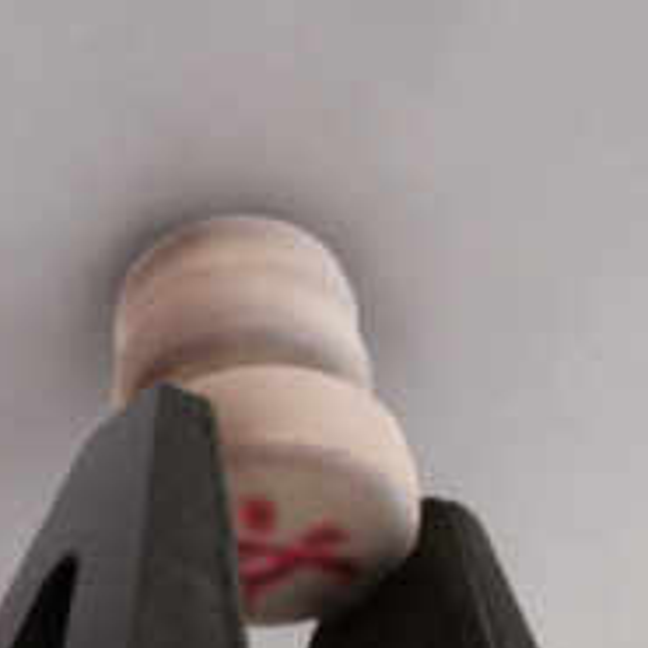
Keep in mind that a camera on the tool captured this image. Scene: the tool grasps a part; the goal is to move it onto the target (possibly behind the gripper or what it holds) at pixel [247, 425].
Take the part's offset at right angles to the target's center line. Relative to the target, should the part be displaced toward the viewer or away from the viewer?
Away from the viewer
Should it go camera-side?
No.
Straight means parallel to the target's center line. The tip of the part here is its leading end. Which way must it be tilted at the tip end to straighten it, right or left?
left
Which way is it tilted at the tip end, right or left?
right
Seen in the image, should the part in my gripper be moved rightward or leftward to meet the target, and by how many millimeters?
Leftward, 1.0 mm
